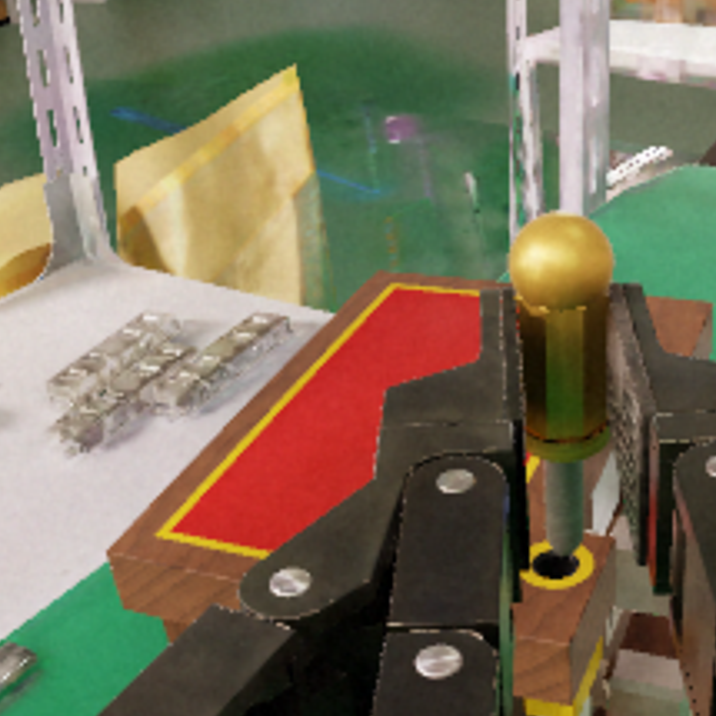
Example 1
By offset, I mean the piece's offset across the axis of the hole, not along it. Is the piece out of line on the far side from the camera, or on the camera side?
On the camera side, 6.7 mm.

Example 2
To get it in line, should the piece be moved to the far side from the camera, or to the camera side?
To the far side from the camera, 6.7 mm.

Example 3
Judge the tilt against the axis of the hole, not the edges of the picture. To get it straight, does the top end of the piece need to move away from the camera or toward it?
Away

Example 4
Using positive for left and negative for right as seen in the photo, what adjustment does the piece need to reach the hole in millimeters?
+1.7 mm

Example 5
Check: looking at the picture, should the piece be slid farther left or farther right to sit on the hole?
Farther left
